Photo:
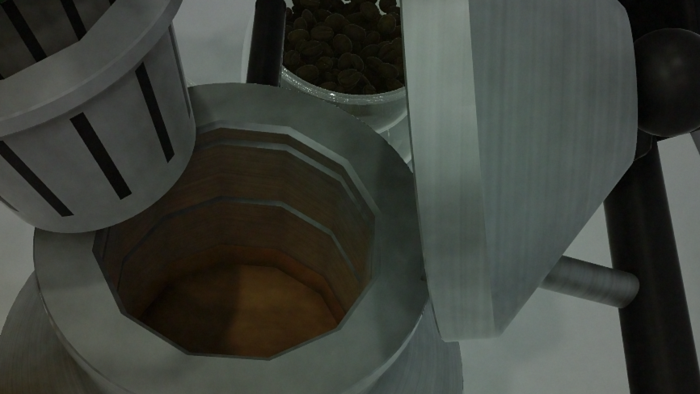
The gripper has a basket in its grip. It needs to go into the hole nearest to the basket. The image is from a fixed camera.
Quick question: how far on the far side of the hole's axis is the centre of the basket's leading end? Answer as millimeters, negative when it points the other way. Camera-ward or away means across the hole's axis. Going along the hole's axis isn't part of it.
15

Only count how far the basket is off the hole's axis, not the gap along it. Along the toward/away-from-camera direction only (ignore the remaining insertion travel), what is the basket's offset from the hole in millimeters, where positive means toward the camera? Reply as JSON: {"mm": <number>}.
{"mm": -15}

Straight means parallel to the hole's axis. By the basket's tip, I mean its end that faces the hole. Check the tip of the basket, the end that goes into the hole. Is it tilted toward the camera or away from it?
Toward the camera

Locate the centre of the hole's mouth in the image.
[243, 231]

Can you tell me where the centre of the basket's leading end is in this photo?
[98, 151]

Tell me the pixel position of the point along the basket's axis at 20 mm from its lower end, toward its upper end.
[47, 68]

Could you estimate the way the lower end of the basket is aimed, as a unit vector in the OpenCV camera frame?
[0.12, 0.56, 0.82]

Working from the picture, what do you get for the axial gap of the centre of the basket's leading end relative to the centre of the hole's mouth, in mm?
5

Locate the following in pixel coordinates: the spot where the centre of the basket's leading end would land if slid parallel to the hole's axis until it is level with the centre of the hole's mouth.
[101, 168]

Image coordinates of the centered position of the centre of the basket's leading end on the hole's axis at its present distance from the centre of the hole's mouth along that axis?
[243, 215]

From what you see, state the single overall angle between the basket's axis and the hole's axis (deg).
16
